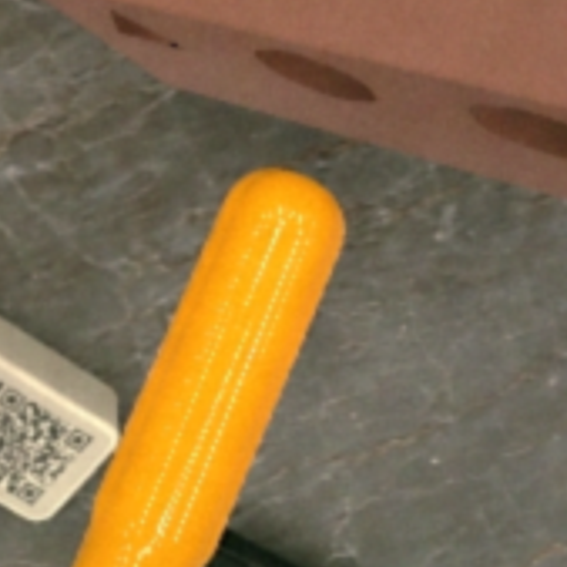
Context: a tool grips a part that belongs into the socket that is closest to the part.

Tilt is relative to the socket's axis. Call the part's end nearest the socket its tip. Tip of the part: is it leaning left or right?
Right.
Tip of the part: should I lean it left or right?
Left.
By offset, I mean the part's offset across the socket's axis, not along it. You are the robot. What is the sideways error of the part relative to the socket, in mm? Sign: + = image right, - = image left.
+3.5 mm
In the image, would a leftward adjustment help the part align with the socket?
Yes
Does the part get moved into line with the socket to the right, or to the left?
left
